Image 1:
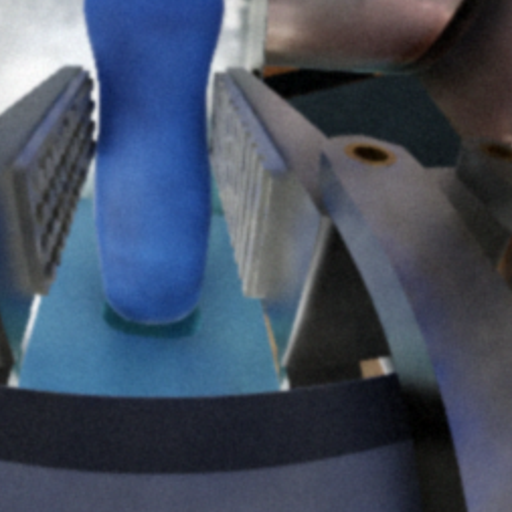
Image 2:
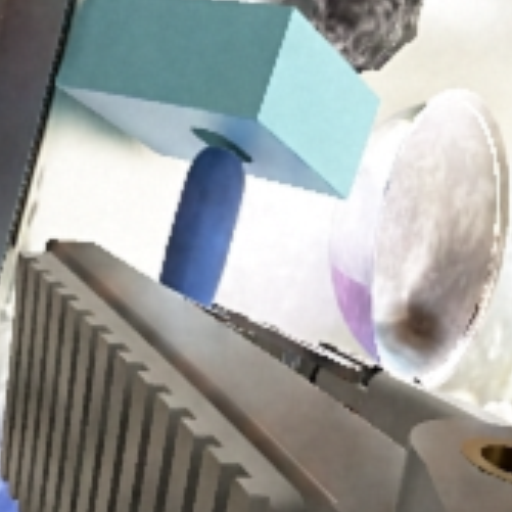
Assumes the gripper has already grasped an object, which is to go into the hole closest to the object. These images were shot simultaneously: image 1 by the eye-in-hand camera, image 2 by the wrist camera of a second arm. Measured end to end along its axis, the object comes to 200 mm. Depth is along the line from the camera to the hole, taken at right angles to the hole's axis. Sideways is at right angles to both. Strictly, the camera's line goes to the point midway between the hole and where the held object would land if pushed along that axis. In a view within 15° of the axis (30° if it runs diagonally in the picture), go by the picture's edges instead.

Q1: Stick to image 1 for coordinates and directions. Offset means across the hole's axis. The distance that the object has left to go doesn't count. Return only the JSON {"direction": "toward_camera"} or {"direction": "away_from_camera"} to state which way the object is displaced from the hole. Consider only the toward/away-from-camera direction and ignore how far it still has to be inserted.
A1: {"direction": "toward_camera"}
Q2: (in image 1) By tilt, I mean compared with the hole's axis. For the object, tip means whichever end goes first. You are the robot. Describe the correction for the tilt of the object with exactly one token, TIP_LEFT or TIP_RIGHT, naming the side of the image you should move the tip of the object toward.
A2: TIP_LEFT
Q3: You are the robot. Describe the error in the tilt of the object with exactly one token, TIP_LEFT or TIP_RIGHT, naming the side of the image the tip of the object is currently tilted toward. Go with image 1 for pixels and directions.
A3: TIP_RIGHT
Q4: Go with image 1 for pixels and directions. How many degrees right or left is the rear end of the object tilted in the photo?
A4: 8° left.
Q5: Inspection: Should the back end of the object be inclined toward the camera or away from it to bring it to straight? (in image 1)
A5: The back end should be inclined 2° away from the camera.
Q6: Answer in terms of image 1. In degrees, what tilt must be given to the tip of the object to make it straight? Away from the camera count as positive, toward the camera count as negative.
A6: -2°
